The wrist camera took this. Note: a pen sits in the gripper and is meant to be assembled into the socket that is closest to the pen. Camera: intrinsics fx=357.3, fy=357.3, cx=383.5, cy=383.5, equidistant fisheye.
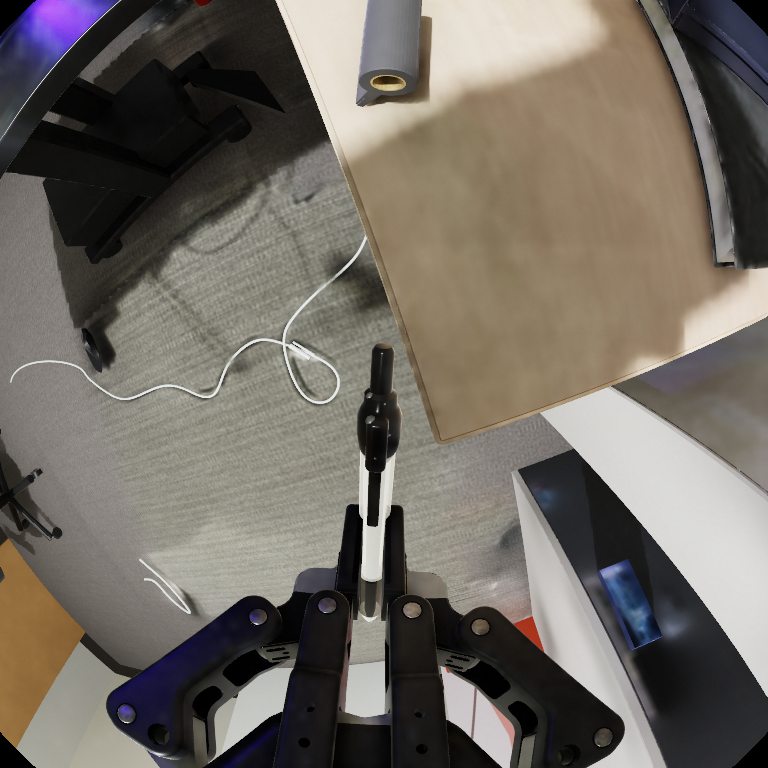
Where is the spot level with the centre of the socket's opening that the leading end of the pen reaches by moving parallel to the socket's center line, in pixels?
(400, 85)
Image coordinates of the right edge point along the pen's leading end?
(395, 345)
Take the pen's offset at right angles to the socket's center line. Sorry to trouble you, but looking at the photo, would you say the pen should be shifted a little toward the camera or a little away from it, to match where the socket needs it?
toward
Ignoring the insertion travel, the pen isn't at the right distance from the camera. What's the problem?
It's too far from the camera.
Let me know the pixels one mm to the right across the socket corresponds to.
3.9
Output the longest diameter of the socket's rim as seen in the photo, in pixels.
32 px
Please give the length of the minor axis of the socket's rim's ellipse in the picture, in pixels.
14 px
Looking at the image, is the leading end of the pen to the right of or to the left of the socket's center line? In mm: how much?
right, 3.2 mm
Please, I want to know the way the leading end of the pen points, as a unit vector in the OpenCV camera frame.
[0.05, -0.90, -0.43]
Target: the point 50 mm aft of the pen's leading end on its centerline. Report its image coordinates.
(375, 490)
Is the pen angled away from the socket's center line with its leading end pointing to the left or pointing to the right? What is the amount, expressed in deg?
left, 1°
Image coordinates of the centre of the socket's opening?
(388, 83)
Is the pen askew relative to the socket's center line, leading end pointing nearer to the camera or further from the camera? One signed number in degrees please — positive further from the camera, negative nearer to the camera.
-8
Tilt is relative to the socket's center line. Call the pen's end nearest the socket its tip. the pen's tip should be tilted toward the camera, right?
no
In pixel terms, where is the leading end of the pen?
(383, 345)
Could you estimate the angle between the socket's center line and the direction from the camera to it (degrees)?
60°
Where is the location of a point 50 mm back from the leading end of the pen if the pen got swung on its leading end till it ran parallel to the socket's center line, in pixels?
(373, 503)
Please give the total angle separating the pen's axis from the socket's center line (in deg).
8°
